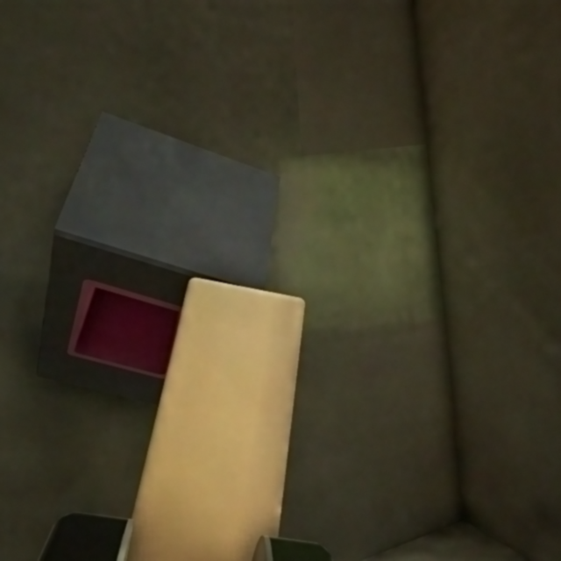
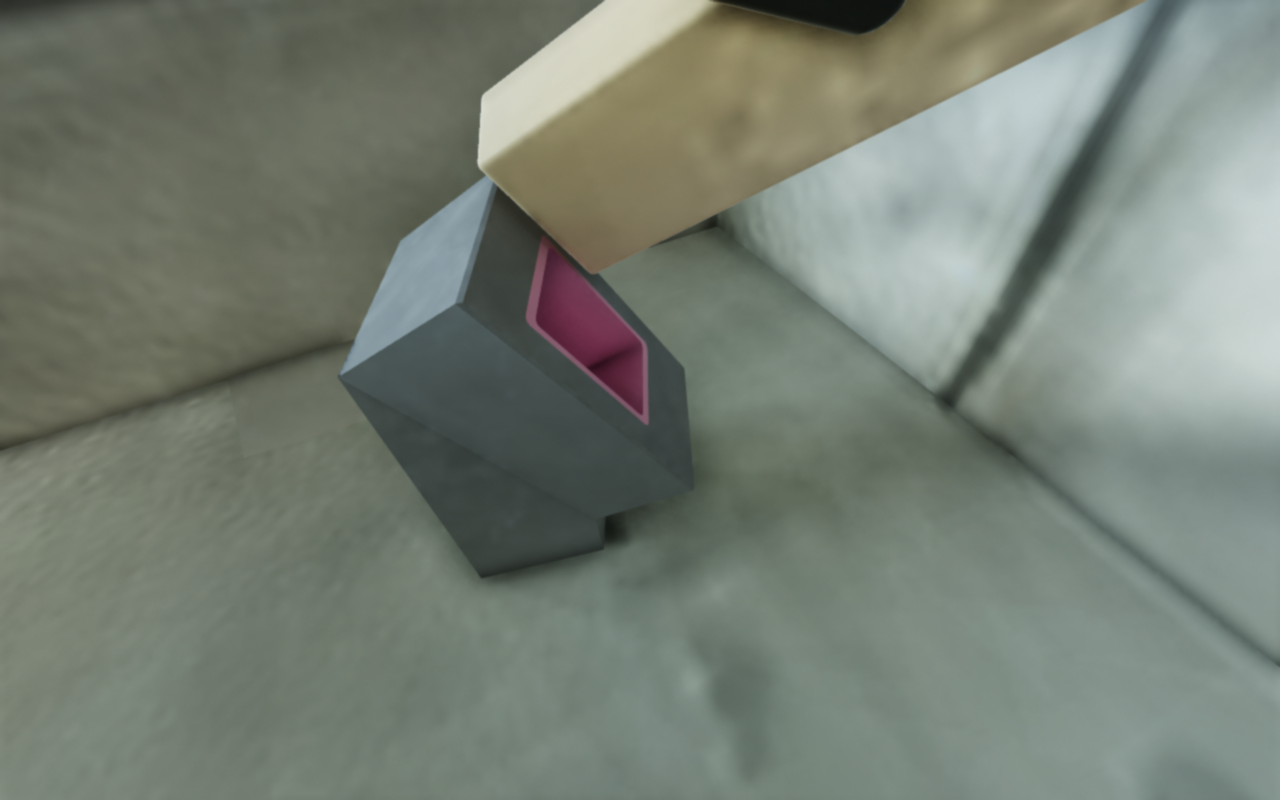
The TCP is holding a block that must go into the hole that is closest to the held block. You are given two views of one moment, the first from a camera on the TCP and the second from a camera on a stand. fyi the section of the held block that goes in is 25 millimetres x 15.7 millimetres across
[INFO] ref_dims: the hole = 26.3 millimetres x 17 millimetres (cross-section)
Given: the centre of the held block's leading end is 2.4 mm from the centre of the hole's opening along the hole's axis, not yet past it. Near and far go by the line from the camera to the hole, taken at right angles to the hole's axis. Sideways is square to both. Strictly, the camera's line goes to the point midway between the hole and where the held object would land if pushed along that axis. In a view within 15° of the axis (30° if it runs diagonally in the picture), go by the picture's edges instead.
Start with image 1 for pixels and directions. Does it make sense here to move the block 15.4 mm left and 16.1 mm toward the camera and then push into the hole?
Not yet. That move goes the wrong way. Swing the block's rear end 2° toward the camera, pivoting on its leading end. Roll it 11° clockwise, as seen from its rear end. Shift the block 15.4 mm left and 16.1 mm away from the camera. Then push it straight in.

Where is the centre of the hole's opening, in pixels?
[131, 336]

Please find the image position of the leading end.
[236, 325]

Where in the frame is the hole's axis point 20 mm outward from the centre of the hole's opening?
[99, 455]

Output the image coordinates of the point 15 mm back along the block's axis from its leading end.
[221, 425]

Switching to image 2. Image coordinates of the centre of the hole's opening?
[598, 335]

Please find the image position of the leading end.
[540, 194]

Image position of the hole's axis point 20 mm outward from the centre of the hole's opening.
[711, 279]

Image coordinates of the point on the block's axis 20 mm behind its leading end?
[657, 118]

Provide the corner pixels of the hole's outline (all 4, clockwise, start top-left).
[548, 244], [642, 343], [643, 417], [535, 323]

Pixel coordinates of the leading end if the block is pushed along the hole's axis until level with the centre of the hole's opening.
[528, 202]

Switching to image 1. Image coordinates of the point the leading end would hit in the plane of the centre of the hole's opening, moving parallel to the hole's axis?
[238, 311]
